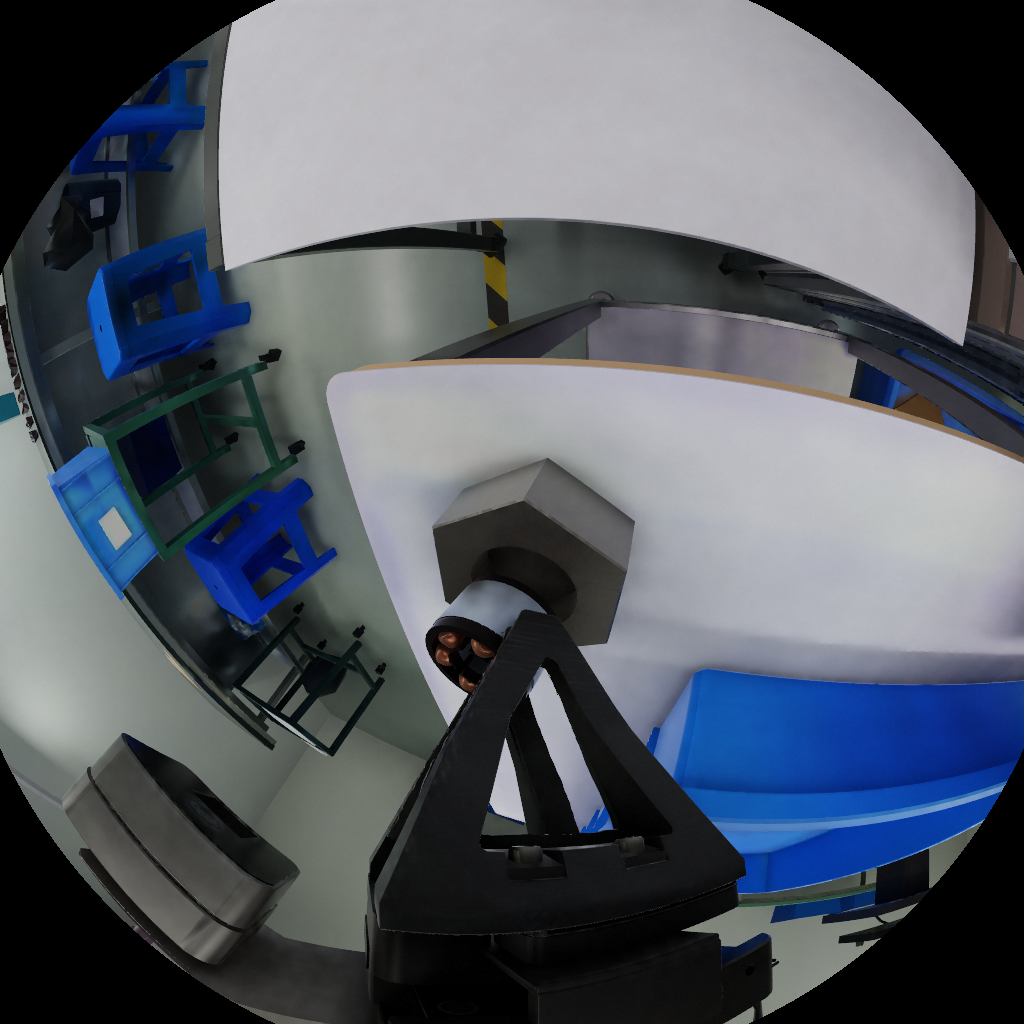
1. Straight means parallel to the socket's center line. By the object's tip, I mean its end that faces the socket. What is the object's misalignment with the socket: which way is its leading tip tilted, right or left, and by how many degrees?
Right, 9 degrees
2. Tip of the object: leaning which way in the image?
Right
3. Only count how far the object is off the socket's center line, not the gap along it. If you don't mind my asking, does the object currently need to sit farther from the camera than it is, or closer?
closer
